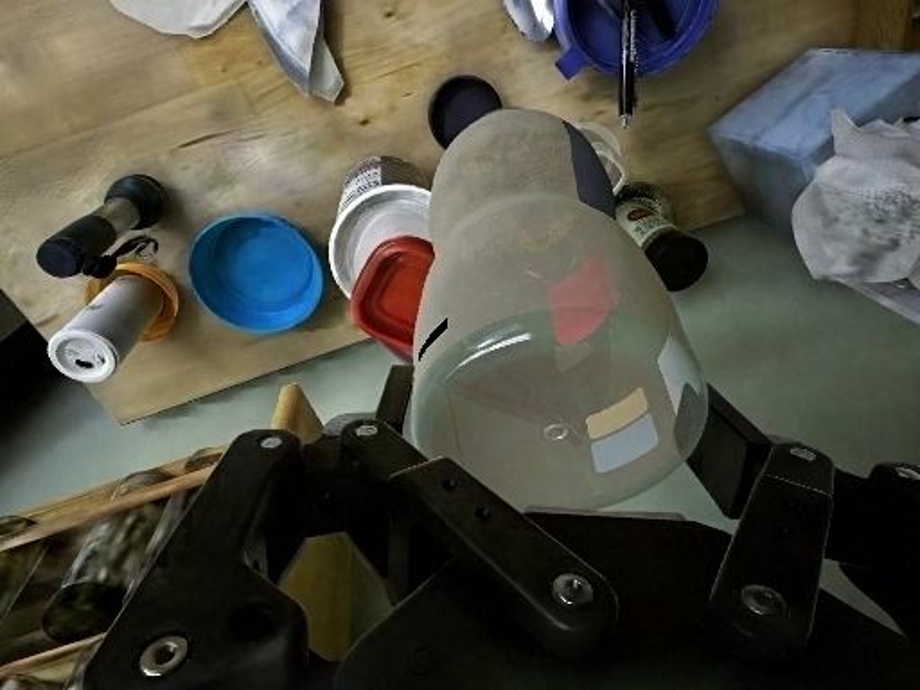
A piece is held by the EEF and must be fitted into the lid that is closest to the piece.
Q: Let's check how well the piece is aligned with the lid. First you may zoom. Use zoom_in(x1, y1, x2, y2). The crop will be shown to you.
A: zoom_in(260, 0, 780, 520)
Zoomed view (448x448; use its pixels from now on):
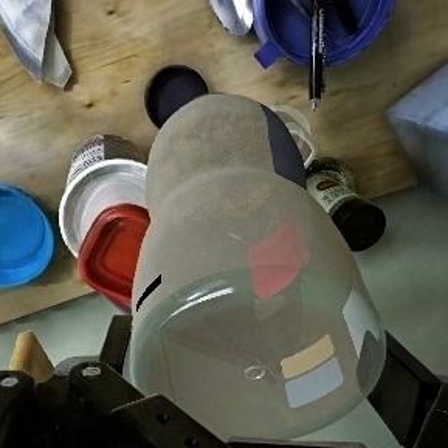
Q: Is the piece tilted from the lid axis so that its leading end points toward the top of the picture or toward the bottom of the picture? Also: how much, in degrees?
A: Up, 11°
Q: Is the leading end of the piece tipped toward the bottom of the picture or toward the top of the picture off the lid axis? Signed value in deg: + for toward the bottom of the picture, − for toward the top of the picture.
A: -11
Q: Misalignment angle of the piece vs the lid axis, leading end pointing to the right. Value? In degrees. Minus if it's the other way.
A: 8
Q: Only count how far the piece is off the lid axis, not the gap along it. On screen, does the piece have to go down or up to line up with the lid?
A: Down
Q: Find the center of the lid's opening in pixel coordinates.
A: (177, 101)
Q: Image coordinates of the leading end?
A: (215, 139)
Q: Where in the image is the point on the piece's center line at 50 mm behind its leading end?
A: (221, 177)
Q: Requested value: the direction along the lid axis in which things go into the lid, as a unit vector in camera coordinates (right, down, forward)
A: [-0.14, -0.51, 0.85]
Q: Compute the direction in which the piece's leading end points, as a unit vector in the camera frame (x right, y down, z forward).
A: [0.01, -0.67, 0.74]
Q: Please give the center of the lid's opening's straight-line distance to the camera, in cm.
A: 49.2 cm
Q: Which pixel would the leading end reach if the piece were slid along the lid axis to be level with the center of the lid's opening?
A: (172, 97)
